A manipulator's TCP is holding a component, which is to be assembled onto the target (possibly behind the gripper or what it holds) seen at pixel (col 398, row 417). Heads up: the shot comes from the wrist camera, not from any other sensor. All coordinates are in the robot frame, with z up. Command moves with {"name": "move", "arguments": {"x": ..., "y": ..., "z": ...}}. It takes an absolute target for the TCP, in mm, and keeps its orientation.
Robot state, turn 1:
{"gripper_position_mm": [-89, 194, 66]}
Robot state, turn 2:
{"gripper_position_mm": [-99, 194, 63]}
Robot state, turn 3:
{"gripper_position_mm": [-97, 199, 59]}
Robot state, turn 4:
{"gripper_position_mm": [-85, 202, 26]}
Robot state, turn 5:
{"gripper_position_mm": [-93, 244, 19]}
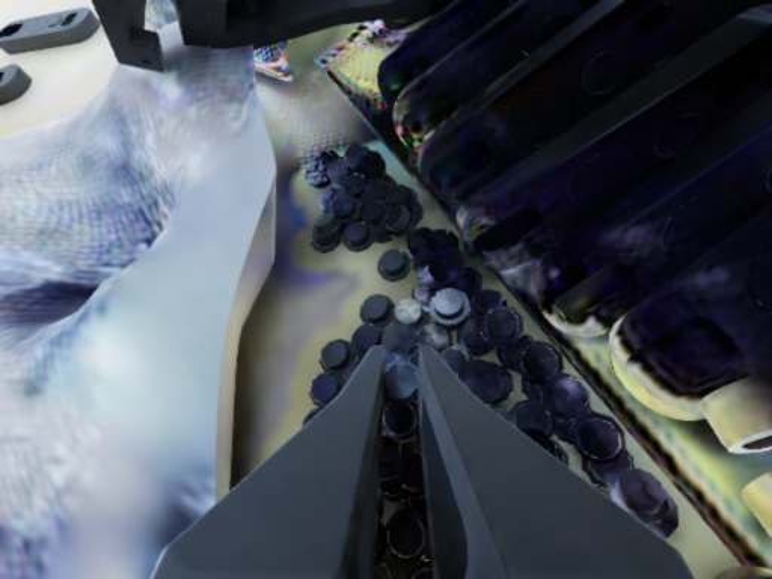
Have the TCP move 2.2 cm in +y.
{"name": "move", "arguments": {"x": -93, "y": 266, "z": 19}}

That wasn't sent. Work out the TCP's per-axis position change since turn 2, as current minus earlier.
[6, 50, -44]
